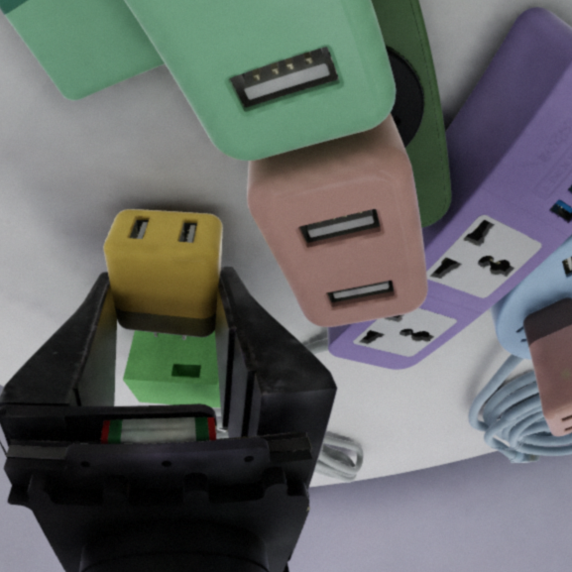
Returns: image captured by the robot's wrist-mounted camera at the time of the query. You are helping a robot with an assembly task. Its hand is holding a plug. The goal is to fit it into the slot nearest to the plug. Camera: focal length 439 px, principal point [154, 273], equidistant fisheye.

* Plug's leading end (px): [170, 335]
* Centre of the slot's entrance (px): [186, 370]
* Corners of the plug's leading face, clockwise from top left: [156, 329], [187, 332], [185, 341], [154, 338]
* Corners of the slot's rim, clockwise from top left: [173, 363], [201, 365], [199, 377], [171, 376]
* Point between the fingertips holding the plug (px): [168, 296]
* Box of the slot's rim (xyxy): [171, 363, 201, 377]
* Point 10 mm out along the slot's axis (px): [182, 362]
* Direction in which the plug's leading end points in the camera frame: [0.07, 0.72, 0.69]
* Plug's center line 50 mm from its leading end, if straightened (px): [140, 266]
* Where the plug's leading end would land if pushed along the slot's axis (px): [186, 370]
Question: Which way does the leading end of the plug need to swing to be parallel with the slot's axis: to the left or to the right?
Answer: Right
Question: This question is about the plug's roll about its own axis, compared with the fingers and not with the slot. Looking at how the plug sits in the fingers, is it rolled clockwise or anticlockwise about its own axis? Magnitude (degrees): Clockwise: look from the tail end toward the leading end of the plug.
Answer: Clockwise, 11°
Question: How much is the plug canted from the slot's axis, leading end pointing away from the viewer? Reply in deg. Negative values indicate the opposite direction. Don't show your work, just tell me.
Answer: -3
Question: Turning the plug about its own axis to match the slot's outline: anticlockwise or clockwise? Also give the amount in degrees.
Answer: Clockwise, 1°
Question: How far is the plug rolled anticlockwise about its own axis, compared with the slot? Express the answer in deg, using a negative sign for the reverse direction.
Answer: 1
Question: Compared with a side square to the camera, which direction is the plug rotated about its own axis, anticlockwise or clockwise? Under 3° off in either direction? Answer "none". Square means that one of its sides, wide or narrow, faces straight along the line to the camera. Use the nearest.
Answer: Clockwise
